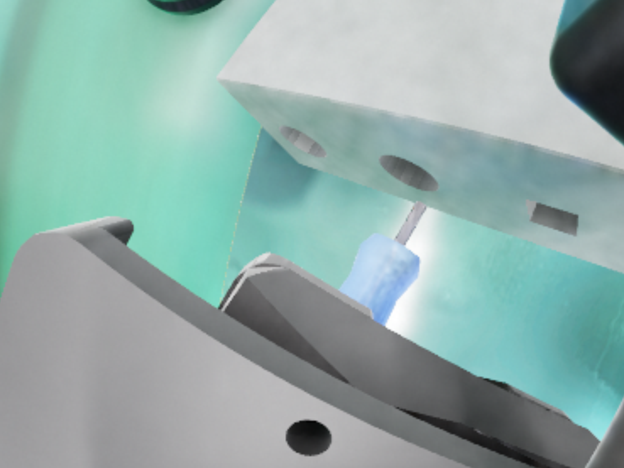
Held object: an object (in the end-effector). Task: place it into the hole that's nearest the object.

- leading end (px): [421, 204]
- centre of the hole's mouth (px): [408, 173]
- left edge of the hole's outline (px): [378, 158]
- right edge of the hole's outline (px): [438, 189]
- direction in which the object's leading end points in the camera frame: [0.50, -0.83, 0.25]
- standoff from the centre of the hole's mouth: 6.4 mm
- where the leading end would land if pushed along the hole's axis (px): [430, 187]
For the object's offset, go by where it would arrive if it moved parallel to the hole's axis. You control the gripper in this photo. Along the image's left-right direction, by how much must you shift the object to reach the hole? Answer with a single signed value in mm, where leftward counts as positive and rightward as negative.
+8.2 mm
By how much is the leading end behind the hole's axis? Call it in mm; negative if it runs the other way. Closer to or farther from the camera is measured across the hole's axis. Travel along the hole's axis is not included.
2.2
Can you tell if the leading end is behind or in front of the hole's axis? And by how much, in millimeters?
2.2 mm behind
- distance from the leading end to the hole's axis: 8.5 mm
